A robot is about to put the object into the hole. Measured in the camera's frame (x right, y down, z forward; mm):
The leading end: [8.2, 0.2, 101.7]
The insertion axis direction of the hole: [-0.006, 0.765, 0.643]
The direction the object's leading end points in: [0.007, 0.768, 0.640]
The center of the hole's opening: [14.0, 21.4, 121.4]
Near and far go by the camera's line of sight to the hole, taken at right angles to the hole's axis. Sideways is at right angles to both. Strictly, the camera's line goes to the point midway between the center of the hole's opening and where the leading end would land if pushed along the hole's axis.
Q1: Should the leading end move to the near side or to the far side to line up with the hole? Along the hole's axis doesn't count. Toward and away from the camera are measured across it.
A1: Far side

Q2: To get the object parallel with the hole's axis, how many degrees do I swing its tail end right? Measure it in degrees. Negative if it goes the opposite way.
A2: 1

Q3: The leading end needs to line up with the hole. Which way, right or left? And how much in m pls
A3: Right, 0.0057 m

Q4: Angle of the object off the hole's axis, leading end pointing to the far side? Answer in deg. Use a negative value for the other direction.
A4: 0
